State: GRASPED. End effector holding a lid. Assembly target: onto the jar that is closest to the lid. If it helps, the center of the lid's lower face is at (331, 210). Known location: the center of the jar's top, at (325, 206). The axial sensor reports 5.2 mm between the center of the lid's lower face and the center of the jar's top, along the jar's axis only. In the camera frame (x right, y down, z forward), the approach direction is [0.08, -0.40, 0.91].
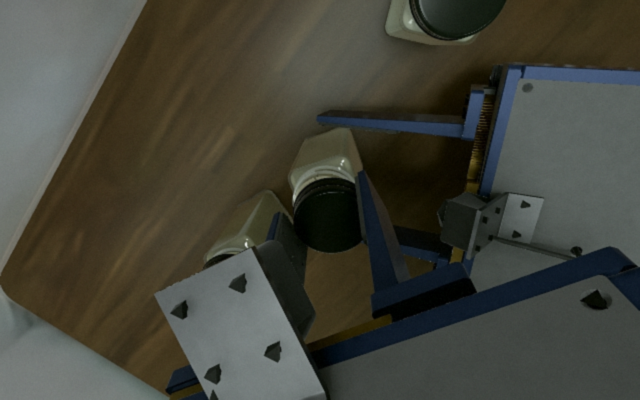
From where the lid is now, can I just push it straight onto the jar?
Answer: Not yet. Tilt the lid's tail end 5 degrees left and 7 degrees toward the camera, pivoting on its leading end. Move the lid 4 mm left. Then guide it straight on.
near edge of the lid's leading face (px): (336, 177)
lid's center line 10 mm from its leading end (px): (332, 221)
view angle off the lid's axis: 33 degrees
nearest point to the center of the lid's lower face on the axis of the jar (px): (324, 210)
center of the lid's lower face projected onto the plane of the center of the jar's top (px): (332, 206)
